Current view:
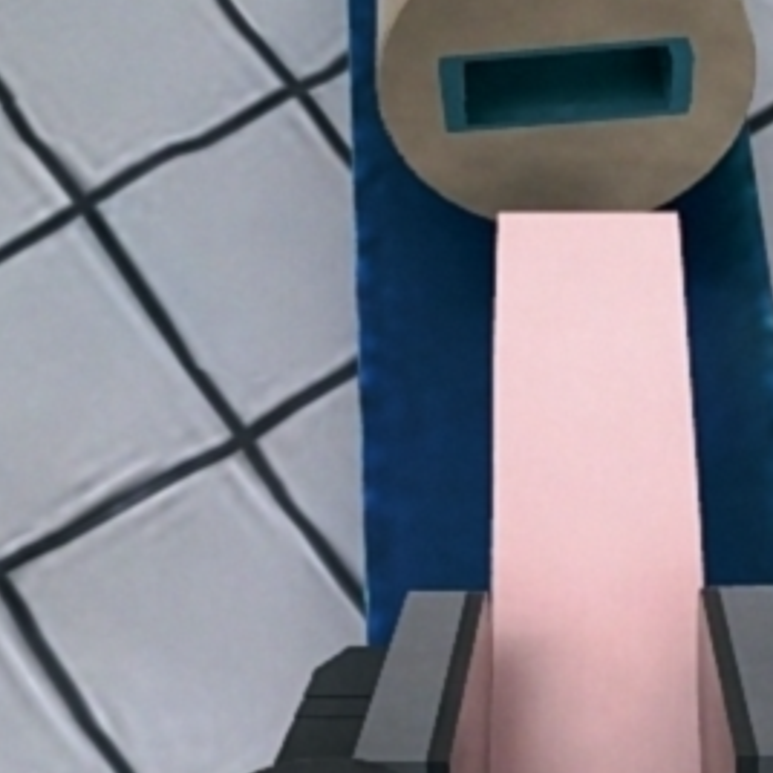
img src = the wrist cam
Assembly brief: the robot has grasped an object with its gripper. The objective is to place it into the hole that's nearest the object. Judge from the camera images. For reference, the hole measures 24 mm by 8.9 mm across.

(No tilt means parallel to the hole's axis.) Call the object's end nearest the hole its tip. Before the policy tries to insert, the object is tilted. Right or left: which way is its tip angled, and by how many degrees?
Right, 5 degrees
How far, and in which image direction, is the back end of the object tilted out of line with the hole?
5° to the left
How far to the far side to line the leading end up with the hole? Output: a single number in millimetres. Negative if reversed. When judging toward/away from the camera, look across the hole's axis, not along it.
-2
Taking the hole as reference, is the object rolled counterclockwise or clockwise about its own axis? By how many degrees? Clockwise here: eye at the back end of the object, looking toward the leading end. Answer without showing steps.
Clockwise, 1°
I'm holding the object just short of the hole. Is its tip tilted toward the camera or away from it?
Toward the camera.
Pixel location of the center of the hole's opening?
(568, 85)
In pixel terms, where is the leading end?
(589, 220)
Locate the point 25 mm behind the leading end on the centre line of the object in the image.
(591, 432)
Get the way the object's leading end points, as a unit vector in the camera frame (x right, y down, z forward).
[-0.01, -0.86, 0.51]
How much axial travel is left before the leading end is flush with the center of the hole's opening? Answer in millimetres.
21 mm
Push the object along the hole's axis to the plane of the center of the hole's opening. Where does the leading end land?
(574, 101)
